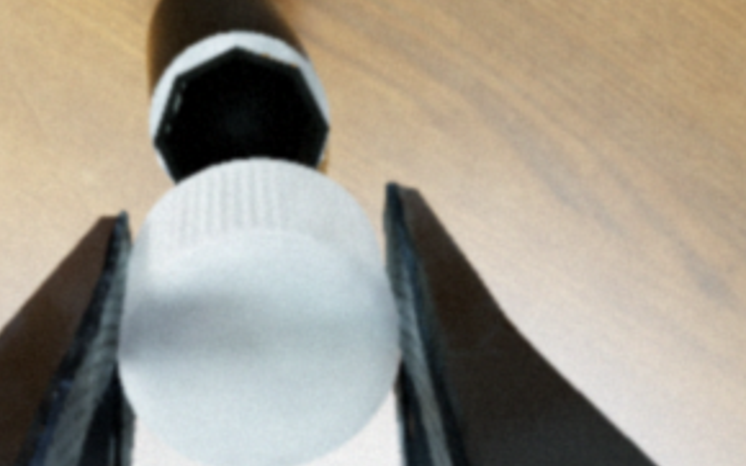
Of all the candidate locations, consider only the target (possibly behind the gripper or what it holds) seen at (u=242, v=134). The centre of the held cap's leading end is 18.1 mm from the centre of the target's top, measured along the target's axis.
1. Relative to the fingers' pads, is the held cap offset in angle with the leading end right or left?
left
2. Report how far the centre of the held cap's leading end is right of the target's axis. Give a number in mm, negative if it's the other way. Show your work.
Leading end at [256, 273], target at [242, 134]
Gap along the axis ≈ 18.1 mm
Pushed straight on, it lands at [251, 235]
Its miss has a component of 9.1 px right
Scale that way ≈ 6.98 px/mm
Offset = 9.1 / 6.98 = 1.3 mm
Answer: +1.3
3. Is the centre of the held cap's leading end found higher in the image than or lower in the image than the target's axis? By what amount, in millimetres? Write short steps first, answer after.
Leading end at [256, 273], target at [242, 134]
Gap along the axis ≈ 18.1 mm
Pushed straight on, it lands at [251, 235]
Its miss has a component of 100.5 px down in the image
Scale that way ≈ 6.95 px/mm
Offset = 100.5 / 6.95 = 14.5 mm
Answer: 14.5 mm lower
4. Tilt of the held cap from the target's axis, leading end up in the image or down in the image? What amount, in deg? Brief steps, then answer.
Leading end at [256, 273]
10 mm back along its center line: [259, 323]
If it were straight, that would be at [259, 302]
The difference has a component of 22.6 px down in the image
At about 9.04 px/mm, that's 22.6 / 9.04 = 2.5 mm
Its back end leans asin(2.5 / 10) = 14° that way, so its leading end points up in the image
Answer: 14° up
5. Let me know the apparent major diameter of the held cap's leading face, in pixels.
252
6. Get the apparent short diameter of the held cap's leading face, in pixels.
221
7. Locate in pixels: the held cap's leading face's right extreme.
[380, 270]
